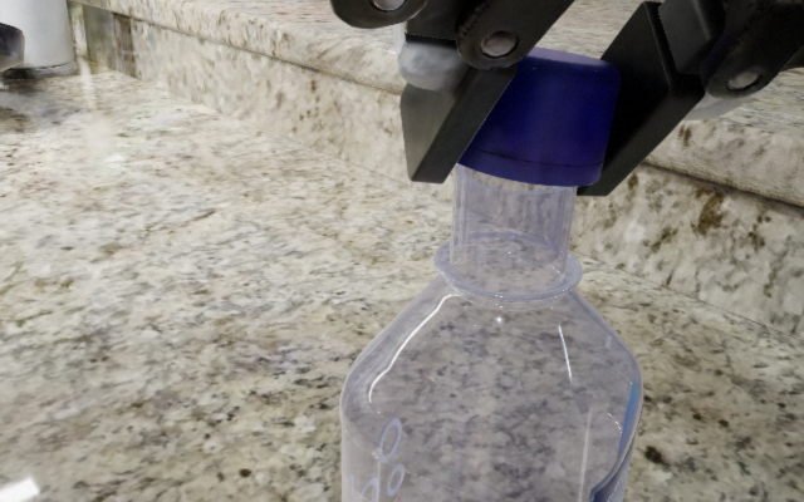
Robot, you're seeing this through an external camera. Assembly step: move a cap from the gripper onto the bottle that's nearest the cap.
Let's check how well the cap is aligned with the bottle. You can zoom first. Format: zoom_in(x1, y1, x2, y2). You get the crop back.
zoom_in(370, 0, 640, 270)
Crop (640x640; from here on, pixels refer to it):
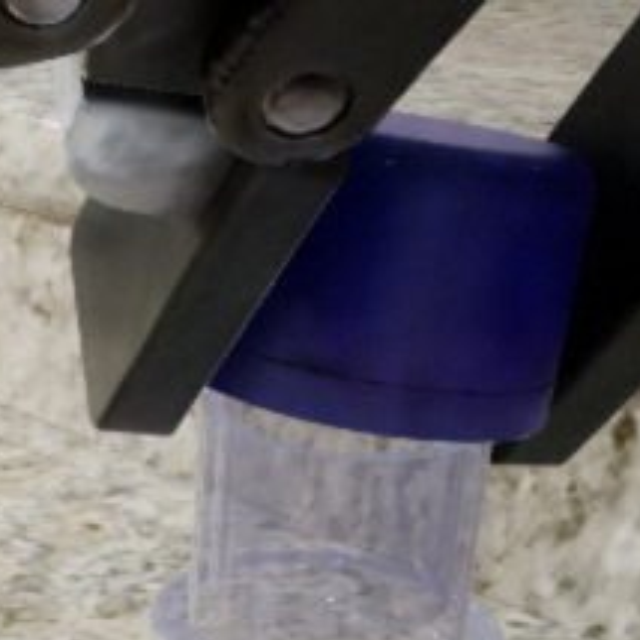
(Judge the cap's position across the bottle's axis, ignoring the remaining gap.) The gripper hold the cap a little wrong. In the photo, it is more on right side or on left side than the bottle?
Right side
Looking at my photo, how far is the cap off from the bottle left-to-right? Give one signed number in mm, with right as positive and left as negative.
+0.9 mm
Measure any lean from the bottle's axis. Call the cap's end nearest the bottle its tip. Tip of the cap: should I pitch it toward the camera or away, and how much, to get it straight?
Away, 5°
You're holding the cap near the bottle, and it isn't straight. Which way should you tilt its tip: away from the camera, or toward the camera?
away
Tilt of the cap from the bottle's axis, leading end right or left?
left
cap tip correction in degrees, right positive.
6
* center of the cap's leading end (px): (358, 388)
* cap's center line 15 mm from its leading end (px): (394, 211)
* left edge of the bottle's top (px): (199, 396)
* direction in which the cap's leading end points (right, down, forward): [-0.14, 0.93, 0.35]
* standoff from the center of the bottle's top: 2.8 mm
